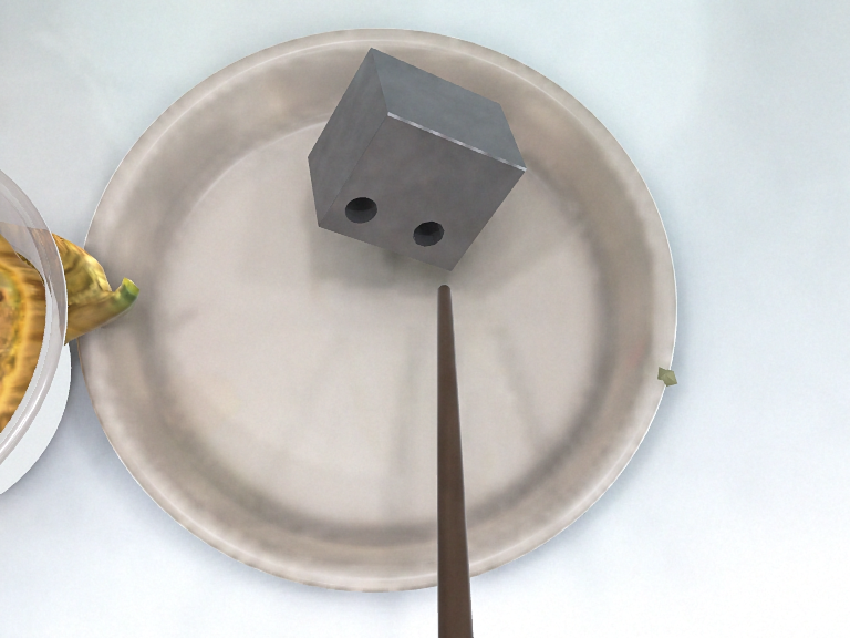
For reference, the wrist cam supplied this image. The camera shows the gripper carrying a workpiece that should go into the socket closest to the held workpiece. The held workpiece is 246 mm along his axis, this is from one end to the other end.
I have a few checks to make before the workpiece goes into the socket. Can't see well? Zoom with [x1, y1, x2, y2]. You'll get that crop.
[310, 180, 500, 370]
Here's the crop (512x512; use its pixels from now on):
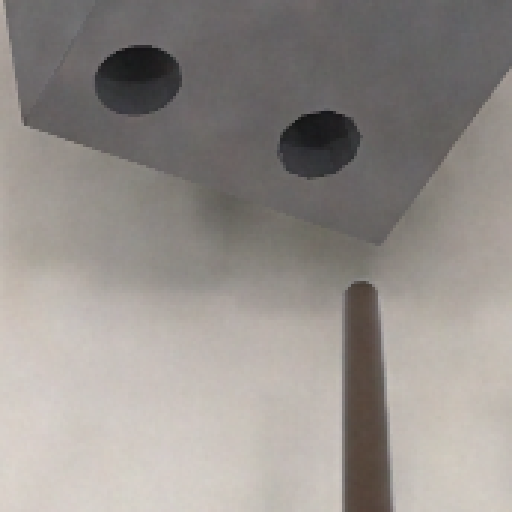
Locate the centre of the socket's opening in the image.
(318, 144)
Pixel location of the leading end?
(361, 290)
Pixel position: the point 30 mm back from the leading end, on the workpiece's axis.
(366, 456)
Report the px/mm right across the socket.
8.9
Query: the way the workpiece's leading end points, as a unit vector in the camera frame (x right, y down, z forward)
[0.00, -0.56, 0.83]
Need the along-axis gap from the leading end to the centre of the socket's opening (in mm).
22.3 mm
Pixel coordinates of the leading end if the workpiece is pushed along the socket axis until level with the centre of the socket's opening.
(324, 155)
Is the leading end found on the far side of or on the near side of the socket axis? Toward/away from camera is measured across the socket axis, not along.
far side
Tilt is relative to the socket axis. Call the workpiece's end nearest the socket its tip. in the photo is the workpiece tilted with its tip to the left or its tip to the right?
right
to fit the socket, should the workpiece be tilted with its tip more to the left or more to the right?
left
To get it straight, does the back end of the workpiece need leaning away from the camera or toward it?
Away from the camera
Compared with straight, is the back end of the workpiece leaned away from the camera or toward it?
Toward the camera
